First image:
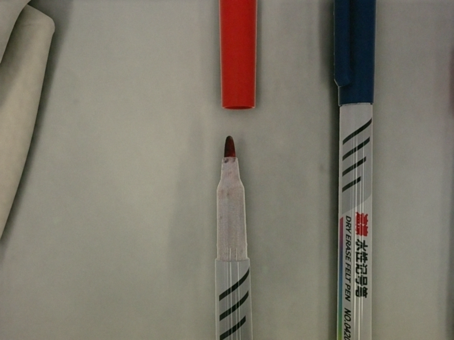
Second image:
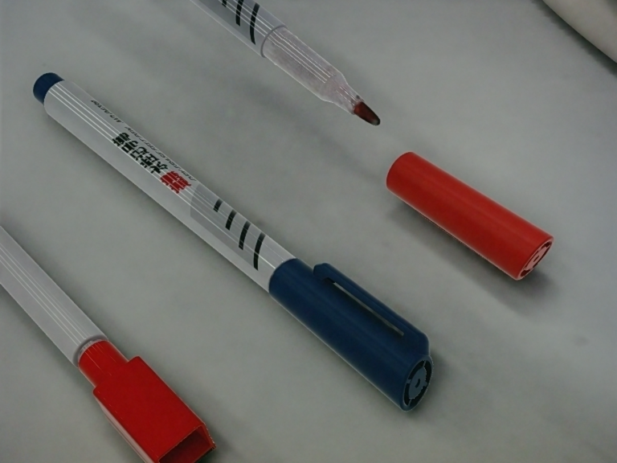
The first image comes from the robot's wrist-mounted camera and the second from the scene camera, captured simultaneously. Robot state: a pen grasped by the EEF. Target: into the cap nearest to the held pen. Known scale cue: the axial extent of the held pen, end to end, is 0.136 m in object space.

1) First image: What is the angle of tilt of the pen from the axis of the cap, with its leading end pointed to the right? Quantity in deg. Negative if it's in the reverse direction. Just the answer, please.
-1

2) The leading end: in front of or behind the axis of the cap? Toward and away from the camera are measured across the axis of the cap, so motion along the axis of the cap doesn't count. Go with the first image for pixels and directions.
in front

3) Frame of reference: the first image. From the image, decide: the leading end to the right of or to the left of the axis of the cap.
left

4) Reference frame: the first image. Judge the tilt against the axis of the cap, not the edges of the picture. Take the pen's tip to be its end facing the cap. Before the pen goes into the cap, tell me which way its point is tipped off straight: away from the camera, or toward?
Away

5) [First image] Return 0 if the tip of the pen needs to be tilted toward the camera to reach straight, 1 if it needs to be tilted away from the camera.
0
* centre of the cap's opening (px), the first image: [238, 107]
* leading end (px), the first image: [229, 135]
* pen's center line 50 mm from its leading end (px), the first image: [233, 308]
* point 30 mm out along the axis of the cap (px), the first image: [238, 198]
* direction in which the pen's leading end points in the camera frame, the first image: [-0.02, -0.99, 0.13]
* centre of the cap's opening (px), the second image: [401, 171]
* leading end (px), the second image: [379, 123]
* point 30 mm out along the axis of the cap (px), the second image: [316, 116]
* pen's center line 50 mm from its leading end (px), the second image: [238, 13]
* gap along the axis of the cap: 9 mm
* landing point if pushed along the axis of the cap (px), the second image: [407, 141]
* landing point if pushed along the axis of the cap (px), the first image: [229, 105]

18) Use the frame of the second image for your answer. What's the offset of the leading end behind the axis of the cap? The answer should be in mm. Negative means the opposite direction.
-5

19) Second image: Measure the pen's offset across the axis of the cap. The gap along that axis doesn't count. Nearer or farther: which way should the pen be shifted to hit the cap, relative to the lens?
Farther
